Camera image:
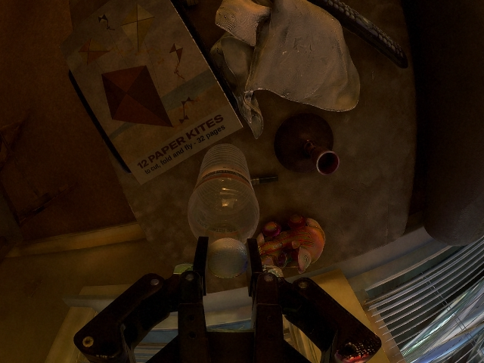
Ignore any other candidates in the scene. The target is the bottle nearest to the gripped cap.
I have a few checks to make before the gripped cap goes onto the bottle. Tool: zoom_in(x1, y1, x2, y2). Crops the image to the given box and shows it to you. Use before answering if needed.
zoom_in(160, 200, 260, 300)
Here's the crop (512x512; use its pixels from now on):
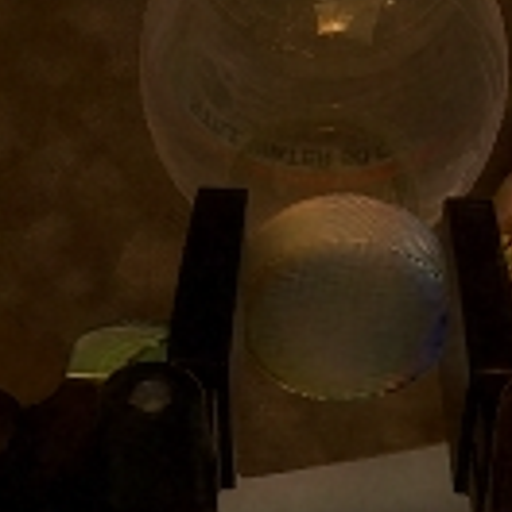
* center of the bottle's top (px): (321, 243)
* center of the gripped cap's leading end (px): (344, 279)
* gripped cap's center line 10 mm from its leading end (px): (345, 326)
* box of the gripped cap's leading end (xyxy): [237, 193, 450, 356]
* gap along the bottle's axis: 7.7 mm
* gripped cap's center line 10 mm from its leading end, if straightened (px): (345, 329)
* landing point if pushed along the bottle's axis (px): (343, 244)
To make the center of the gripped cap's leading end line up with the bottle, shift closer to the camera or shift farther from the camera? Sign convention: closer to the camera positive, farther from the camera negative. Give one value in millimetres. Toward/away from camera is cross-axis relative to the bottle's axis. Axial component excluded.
0.0
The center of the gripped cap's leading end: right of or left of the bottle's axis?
right
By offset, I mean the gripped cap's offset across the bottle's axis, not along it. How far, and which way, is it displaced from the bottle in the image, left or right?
3.1 mm right
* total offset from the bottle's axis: 3.1 mm
